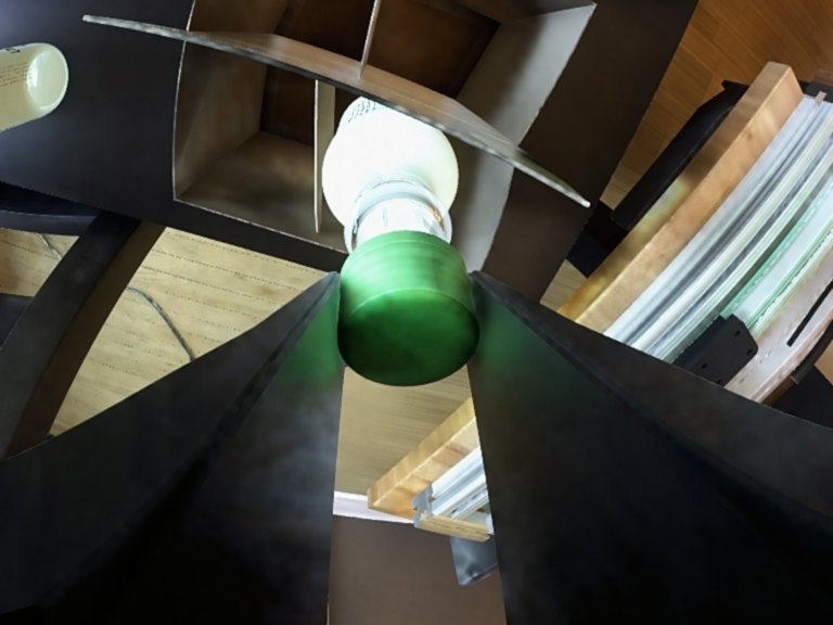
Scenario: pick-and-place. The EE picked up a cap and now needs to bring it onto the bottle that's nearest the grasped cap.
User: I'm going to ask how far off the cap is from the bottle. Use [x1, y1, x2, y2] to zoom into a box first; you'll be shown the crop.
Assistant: [310, 190, 490, 370]
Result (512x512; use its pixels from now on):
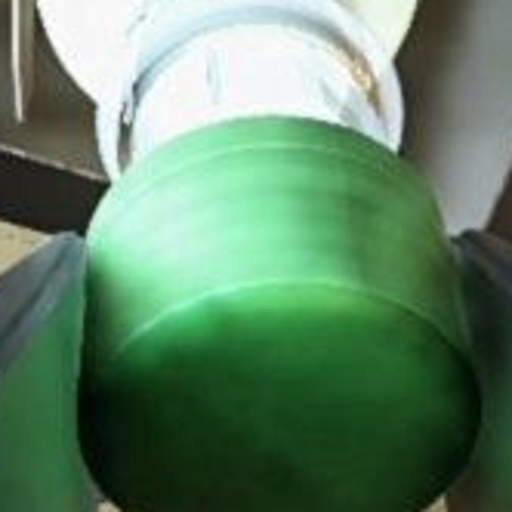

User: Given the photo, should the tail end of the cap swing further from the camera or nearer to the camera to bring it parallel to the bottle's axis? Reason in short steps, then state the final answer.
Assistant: If it were straight, the cap would be seen about 31° from end-on
It's seen about 39° from end-on
Its tail end leans 39 - 31 = 8° further from the camera, so its leading end points nearer to the camera
Answer: Nearer

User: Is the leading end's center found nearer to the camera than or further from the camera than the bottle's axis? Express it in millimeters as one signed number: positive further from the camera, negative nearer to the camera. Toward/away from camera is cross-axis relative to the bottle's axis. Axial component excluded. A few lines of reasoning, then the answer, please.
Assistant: Leading end at (266, 268), bottle at (265, 226)
Gap along the axis ≈ 4.8 mm
Pushed straight on, it lands at (262, 235)
Its miss has a component of 8.5 px further from the camera
Scale that way ≈ 11.93 px/mm
Offset = 8.5 / 11.93 = 0.7 mm
Answer: 0.7

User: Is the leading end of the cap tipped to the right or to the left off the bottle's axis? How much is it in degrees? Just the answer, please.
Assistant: 2° right

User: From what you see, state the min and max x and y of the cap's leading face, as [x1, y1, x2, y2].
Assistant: [85, 113, 447, 396]

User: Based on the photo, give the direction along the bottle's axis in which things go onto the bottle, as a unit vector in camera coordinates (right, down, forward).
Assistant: [-0.09, -0.56, 0.82]

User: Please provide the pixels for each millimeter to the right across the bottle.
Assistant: 13.7

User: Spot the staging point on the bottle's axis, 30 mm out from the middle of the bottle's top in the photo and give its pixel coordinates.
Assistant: (305, 499)

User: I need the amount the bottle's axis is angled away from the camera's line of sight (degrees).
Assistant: 29

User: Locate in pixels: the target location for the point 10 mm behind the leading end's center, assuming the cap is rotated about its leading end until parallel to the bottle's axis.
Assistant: (278, 348)

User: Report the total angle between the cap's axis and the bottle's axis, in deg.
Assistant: 9
